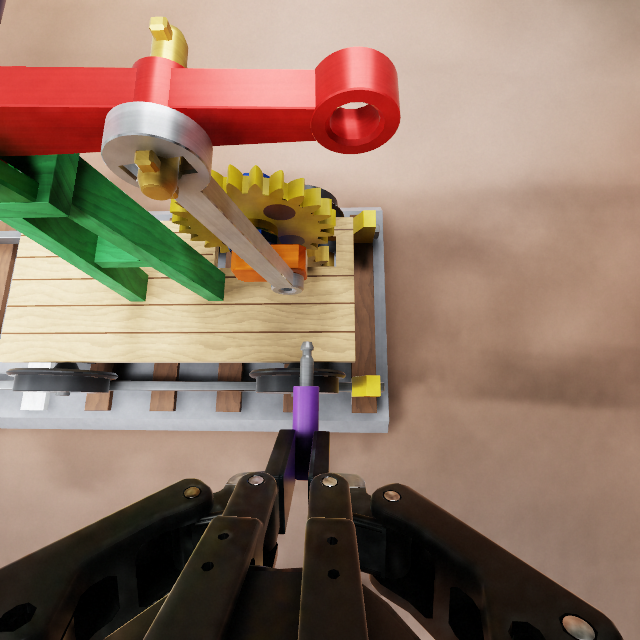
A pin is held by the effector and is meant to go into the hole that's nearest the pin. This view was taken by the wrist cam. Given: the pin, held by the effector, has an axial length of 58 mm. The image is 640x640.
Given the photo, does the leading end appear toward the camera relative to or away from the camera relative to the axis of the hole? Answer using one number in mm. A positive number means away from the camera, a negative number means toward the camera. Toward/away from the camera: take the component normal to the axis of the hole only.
1.9
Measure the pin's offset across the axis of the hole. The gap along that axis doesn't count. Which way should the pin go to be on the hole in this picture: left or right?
left
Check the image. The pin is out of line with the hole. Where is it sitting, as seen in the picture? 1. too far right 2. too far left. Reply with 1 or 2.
1
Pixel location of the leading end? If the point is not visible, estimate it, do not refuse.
[307, 341]
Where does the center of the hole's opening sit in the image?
[287, 290]
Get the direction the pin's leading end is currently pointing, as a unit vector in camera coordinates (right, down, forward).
[0.01, -0.98, 0.19]
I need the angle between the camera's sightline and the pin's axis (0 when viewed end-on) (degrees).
82.7°
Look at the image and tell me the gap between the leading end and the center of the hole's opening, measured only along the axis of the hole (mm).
23.3 mm
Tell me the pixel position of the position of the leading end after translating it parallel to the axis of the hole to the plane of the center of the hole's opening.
[307, 292]
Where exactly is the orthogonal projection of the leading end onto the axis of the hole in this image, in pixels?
[286, 341]
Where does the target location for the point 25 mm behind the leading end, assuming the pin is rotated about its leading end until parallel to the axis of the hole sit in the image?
[306, 398]
